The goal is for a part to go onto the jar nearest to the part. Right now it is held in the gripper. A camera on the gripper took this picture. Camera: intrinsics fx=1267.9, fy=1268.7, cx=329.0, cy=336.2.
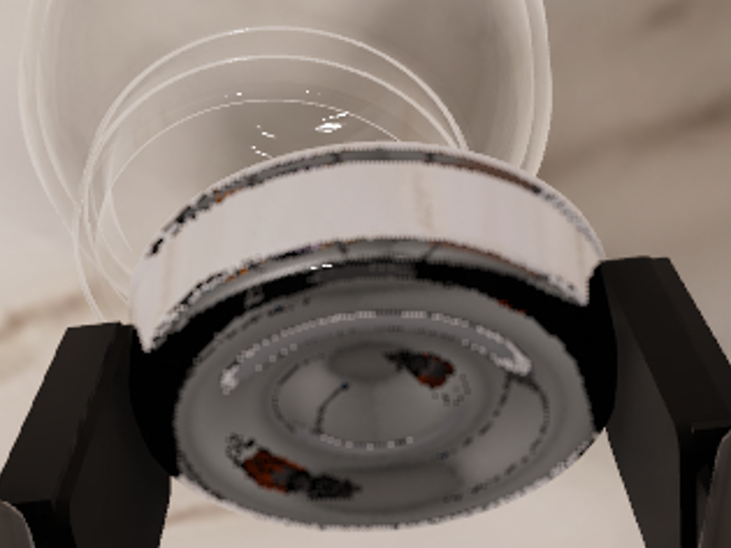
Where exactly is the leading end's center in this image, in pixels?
(368, 312)
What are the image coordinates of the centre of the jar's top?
(277, 269)
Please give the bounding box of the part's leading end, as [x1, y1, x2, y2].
[129, 138, 607, 441]
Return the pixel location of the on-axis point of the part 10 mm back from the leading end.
(373, 386)
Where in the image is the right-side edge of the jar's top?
(481, 270)
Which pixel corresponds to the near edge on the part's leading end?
(380, 137)
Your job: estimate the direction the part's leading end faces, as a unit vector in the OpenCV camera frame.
[-0.04, -0.79, 0.61]
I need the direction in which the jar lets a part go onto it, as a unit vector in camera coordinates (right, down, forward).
[0.00, -0.61, 0.79]
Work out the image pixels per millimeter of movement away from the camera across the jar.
7.0
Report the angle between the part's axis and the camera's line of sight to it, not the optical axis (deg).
51.5
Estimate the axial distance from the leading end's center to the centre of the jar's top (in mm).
9.7
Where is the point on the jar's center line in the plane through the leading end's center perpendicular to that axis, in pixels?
(274, 318)
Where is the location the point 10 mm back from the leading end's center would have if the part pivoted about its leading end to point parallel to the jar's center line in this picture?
(371, 369)
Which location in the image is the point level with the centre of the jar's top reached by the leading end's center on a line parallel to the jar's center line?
(366, 263)
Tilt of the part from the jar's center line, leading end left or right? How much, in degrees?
2.1° left
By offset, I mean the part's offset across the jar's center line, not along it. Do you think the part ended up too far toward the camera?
Yes
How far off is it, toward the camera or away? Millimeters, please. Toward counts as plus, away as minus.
+0.9 mm
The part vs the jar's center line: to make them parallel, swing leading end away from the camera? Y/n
yes
